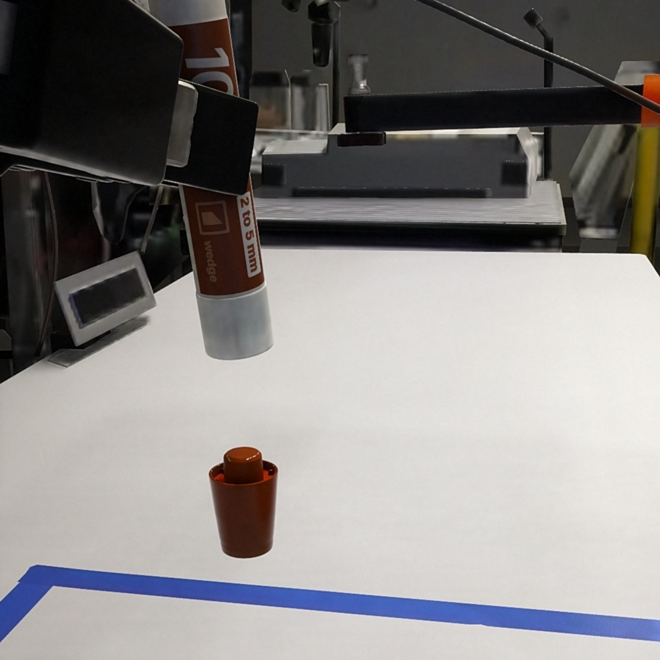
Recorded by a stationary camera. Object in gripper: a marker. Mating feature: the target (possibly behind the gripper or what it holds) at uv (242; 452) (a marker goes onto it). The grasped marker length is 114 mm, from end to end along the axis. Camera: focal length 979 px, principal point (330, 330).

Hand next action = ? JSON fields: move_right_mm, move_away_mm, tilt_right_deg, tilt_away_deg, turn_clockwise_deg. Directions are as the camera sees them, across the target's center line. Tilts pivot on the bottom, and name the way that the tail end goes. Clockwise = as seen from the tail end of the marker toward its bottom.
{"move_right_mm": -0.6, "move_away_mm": 3.7, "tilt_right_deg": 6, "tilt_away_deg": 6, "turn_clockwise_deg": 0}
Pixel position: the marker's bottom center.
(240, 346)
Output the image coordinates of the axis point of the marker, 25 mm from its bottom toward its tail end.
(225, 255)
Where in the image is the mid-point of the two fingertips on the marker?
(214, 147)
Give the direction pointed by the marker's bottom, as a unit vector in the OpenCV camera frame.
[0.11, 0.93, 0.36]
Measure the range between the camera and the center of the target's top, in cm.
26.9 cm
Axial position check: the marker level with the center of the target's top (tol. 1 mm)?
no
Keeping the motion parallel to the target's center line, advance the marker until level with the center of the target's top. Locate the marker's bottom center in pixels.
(245, 457)
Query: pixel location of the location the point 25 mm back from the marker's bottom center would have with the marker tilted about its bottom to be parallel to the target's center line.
(235, 251)
